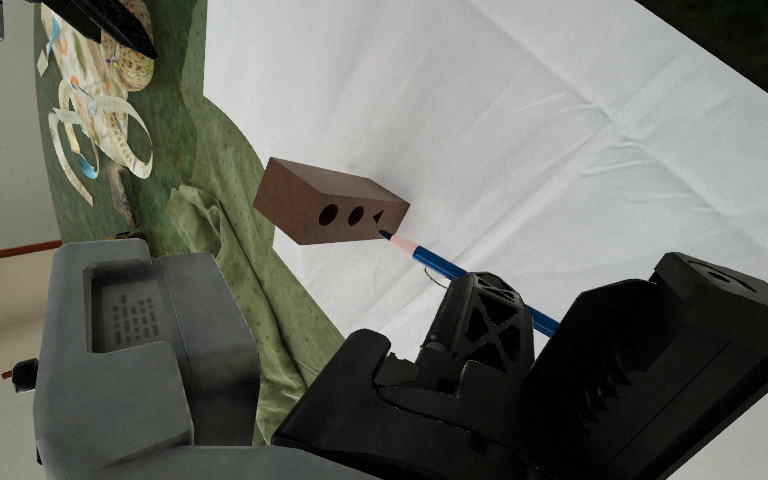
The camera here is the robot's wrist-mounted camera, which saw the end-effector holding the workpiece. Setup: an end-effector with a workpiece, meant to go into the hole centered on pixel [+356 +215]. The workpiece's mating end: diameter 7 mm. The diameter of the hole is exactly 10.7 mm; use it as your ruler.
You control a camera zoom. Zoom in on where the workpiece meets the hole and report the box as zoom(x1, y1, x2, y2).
zoom(310, 170, 420, 280)
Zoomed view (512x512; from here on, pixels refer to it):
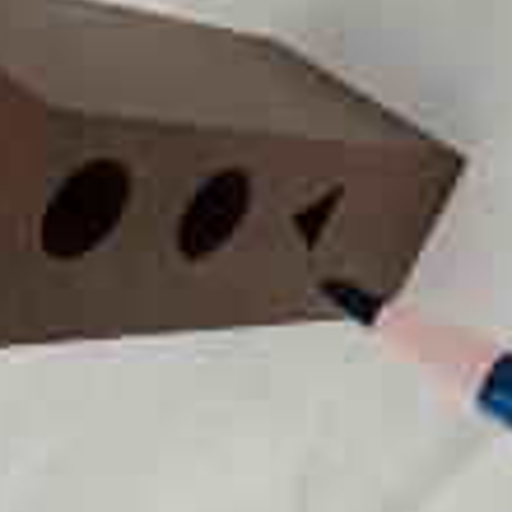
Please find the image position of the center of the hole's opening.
(214, 214)
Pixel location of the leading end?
(321, 283)
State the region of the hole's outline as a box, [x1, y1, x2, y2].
[176, 167, 251, 259]
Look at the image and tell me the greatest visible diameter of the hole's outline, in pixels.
105 px
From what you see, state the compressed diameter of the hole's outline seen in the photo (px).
53 px
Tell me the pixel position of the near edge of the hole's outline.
(192, 198)
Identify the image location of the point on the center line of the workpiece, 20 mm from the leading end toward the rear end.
(482, 374)
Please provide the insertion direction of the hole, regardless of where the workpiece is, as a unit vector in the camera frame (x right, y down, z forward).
[-0.75, -0.53, 0.40]
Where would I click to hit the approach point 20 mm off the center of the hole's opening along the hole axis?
(362, 317)
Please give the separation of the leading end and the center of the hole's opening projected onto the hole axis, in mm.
10.5 mm
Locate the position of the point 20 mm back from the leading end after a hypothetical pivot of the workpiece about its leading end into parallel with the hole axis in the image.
(471, 388)
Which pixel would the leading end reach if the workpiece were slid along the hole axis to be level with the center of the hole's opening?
(248, 232)
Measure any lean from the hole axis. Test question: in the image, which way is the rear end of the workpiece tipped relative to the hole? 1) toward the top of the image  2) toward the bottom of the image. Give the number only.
1
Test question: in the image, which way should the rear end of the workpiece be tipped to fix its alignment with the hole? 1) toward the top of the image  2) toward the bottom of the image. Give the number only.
2
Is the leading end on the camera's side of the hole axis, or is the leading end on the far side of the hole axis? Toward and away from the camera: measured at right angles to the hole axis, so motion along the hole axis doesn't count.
Far side
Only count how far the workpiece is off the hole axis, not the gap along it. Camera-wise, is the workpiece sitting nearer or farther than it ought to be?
farther
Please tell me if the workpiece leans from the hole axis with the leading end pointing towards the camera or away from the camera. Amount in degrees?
Towards, 2°
